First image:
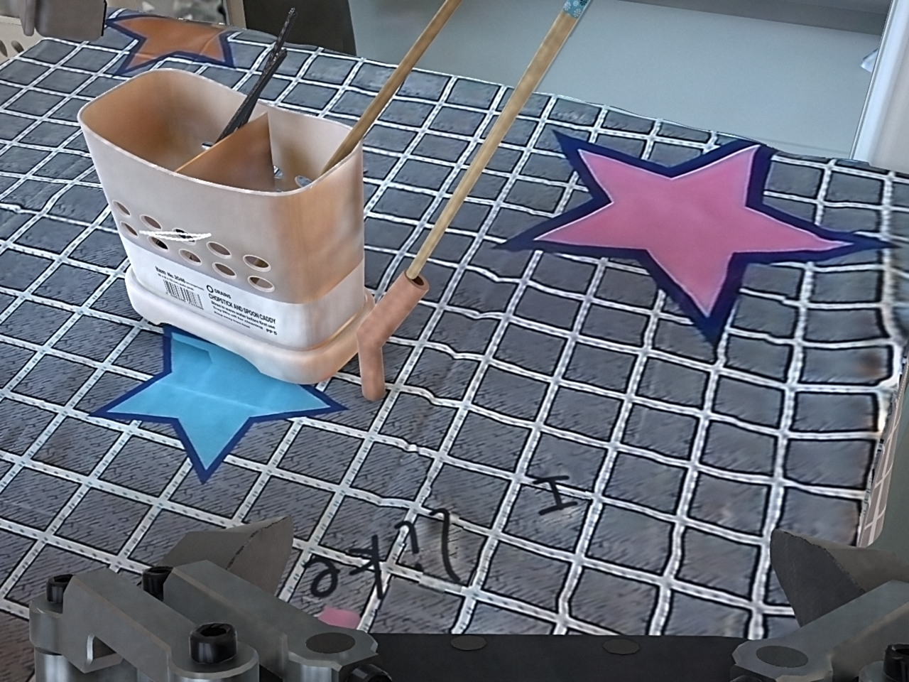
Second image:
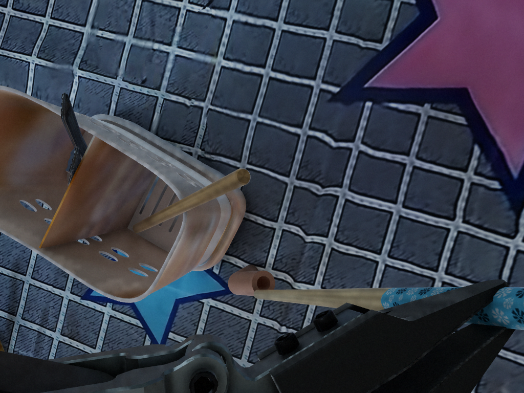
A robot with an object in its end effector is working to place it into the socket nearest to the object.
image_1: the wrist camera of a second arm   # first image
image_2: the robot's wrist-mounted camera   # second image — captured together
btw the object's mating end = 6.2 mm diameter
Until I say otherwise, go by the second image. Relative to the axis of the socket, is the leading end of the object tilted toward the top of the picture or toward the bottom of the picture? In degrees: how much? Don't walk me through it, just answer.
0°
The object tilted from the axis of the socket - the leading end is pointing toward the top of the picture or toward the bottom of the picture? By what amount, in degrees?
0°
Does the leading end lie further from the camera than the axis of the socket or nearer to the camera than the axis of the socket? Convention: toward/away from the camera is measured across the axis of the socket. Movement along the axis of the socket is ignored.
Nearer
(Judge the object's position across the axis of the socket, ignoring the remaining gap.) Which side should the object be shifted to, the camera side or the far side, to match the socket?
The far side, 5 mm.
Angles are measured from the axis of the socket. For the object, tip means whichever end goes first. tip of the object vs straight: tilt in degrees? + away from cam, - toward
+7°
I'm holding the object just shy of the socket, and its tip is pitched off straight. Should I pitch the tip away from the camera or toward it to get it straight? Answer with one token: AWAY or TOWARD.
TOWARD
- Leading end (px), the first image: (410, 276)
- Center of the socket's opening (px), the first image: (416, 279)
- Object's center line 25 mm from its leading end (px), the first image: (432, 239)
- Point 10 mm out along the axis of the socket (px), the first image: (427, 266)
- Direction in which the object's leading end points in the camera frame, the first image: [-0.49, 0.74, 0.46]
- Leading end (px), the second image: (257, 294)
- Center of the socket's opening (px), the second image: (263, 283)
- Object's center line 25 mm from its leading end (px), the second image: (269, 294)
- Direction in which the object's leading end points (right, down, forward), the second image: [-0.29, 0.18, 0.94]
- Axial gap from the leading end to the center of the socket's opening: 3 mm
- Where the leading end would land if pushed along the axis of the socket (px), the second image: (255, 294)
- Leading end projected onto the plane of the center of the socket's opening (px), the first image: (407, 280)
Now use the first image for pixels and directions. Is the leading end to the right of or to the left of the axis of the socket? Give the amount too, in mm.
4 mm left
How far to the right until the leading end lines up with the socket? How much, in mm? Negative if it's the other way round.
4
